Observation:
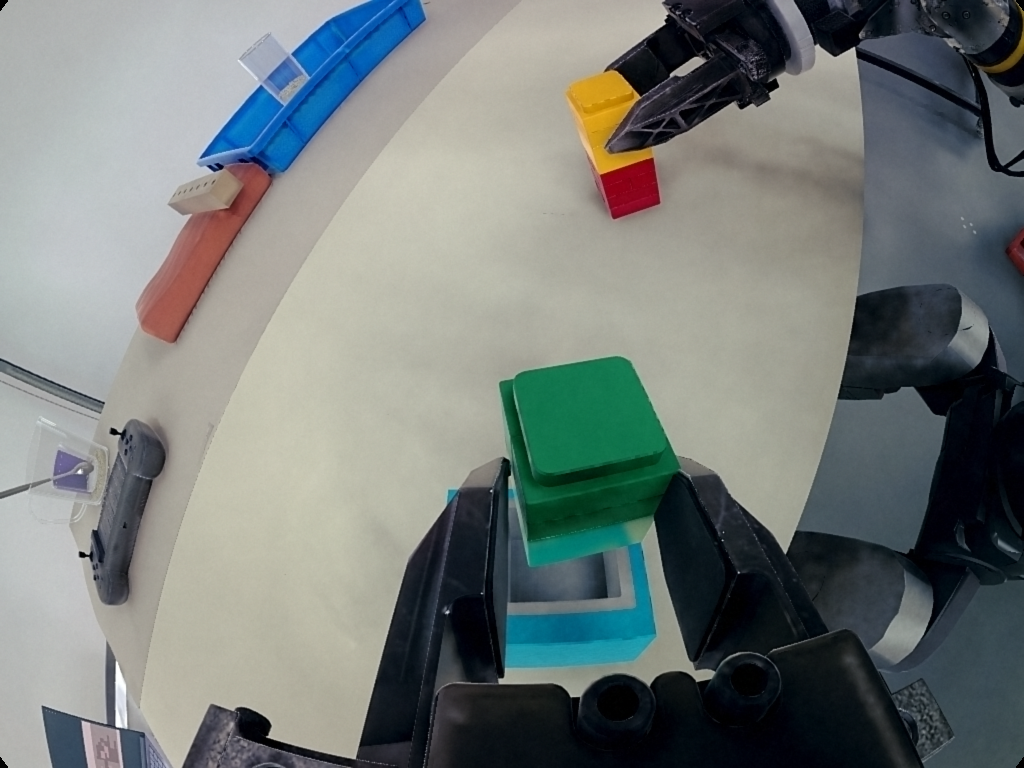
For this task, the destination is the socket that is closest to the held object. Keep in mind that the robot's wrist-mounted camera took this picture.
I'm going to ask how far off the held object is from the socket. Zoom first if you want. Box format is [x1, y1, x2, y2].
[350, 250, 790, 690]
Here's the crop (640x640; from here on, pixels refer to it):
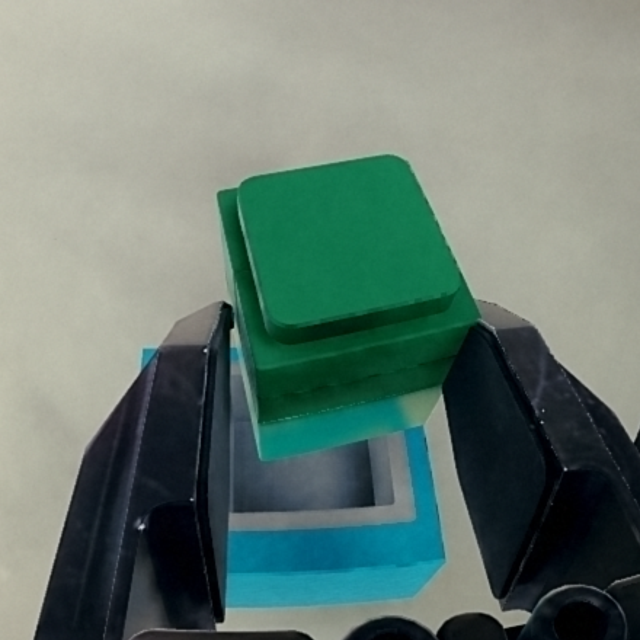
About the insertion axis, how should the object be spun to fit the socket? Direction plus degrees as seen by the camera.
CW 10°
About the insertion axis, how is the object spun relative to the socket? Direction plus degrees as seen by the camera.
CCW 10°
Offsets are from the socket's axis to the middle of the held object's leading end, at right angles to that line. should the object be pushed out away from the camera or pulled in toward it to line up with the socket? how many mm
pushed out away from the camera, 2 mm
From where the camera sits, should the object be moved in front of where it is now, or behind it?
behind
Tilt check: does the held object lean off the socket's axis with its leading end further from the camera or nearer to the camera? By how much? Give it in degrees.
further, 7 deg
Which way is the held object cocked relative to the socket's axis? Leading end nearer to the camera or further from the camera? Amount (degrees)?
further, 7 deg
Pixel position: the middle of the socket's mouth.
(307, 437)
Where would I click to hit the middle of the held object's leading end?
(325, 369)
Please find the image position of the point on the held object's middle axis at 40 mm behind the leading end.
(343, 244)
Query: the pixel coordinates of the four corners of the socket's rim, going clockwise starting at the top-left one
(228, 374), (376, 368), (396, 504), (227, 513)
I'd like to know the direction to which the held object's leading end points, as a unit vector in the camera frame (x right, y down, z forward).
[0.05, 0.66, 0.75]
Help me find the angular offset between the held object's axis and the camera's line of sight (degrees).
26 deg
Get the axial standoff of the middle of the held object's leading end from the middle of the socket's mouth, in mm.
33 mm
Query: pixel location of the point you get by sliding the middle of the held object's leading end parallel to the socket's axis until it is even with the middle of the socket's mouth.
(315, 444)
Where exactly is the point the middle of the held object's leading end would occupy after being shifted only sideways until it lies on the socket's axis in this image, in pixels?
(315, 361)
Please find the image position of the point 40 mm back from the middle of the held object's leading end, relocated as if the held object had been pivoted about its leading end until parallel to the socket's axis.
(341, 219)
